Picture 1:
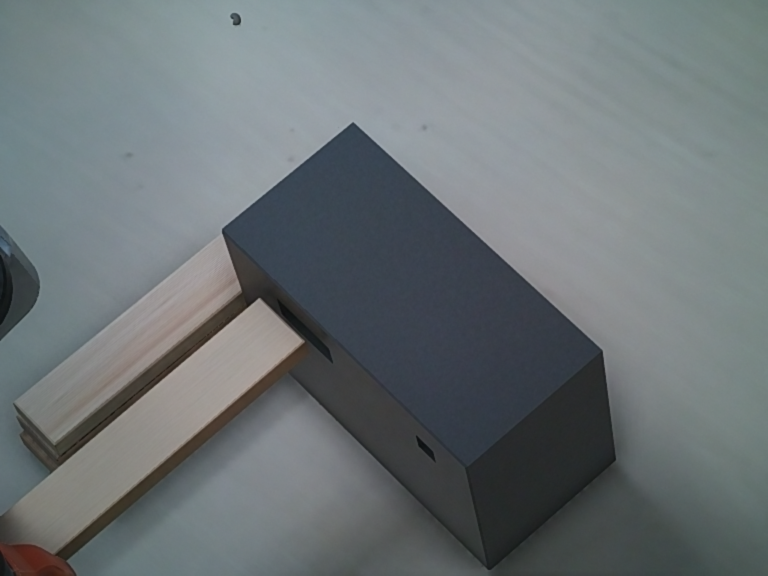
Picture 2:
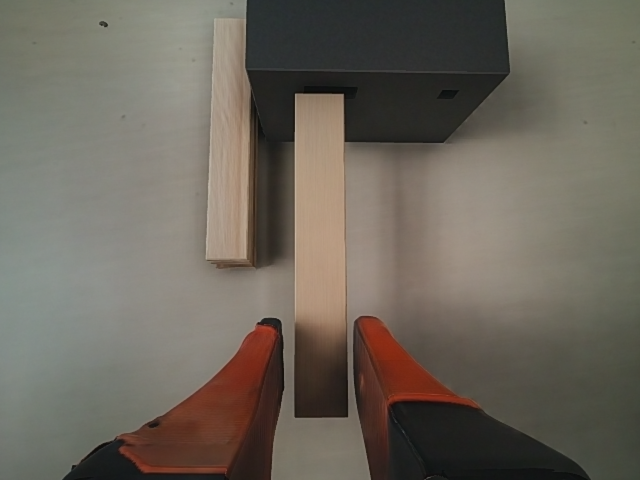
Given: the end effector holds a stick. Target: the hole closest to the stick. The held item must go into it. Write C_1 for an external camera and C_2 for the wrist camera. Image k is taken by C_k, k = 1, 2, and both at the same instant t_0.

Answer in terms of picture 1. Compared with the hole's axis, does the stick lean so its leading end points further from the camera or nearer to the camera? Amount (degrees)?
1 degree nearer
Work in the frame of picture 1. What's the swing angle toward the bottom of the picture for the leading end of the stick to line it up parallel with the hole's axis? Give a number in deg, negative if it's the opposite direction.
0
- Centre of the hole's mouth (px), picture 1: [305, 331]
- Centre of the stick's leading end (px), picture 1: [285, 324]
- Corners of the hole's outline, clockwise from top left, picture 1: [276, 297], [328, 348], [333, 365], [281, 314]
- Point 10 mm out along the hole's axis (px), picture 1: [273, 358]
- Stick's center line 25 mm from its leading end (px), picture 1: [204, 393]
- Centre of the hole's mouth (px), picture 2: [330, 92]
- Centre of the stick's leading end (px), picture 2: [319, 97]
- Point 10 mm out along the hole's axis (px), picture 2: [330, 119]
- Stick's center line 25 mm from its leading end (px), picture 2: [319, 166]
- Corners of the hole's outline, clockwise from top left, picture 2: [303, 86], [358, 86], [354, 99], [303, 98]
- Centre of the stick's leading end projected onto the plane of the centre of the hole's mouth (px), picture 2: [319, 90]
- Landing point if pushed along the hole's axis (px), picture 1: [293, 318]
